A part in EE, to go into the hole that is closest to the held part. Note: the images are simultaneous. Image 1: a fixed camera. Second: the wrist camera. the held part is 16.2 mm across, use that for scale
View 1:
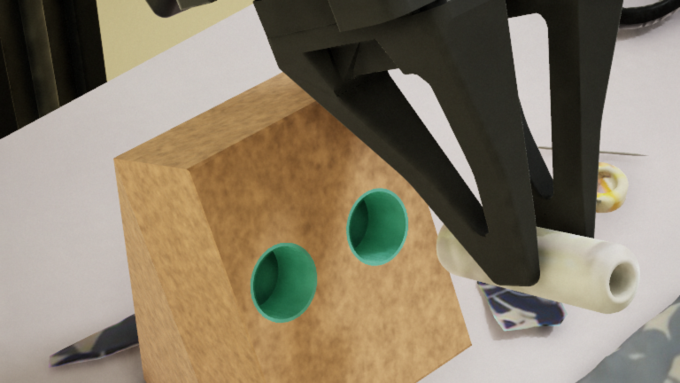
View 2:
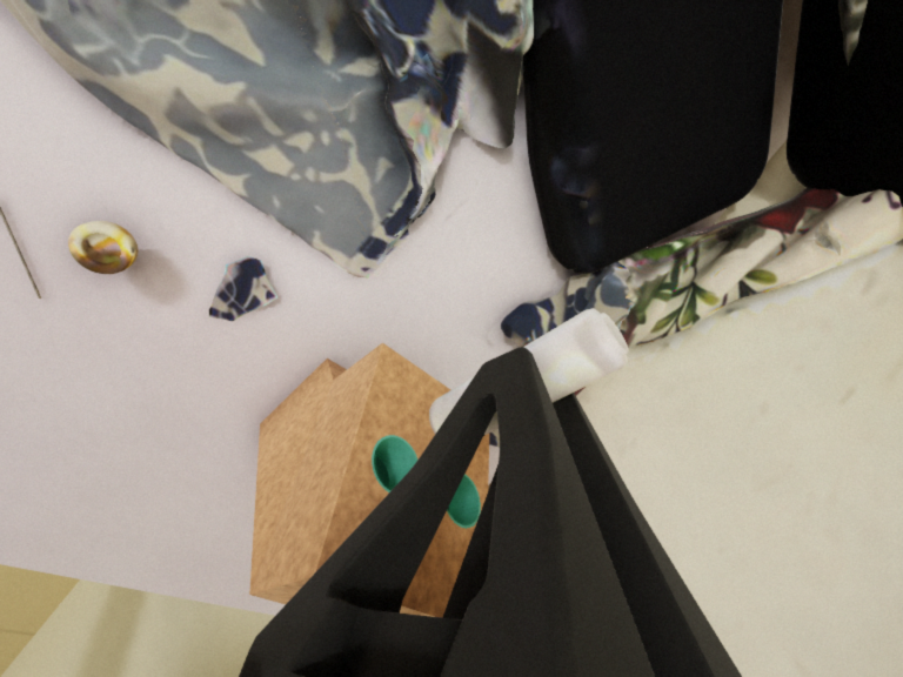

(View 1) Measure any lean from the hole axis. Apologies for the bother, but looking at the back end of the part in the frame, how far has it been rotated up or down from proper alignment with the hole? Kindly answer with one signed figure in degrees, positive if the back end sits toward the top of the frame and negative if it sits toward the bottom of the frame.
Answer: -2°
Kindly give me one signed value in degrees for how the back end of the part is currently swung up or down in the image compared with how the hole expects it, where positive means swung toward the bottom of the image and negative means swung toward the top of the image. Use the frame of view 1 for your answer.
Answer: +2°
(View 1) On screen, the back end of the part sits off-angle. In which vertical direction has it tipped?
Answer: Down
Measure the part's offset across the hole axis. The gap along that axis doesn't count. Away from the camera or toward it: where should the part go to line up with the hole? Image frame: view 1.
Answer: Toward it
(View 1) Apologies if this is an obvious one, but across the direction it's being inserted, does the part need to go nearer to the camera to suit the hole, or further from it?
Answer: nearer
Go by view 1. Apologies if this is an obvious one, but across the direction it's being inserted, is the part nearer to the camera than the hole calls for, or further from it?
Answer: further
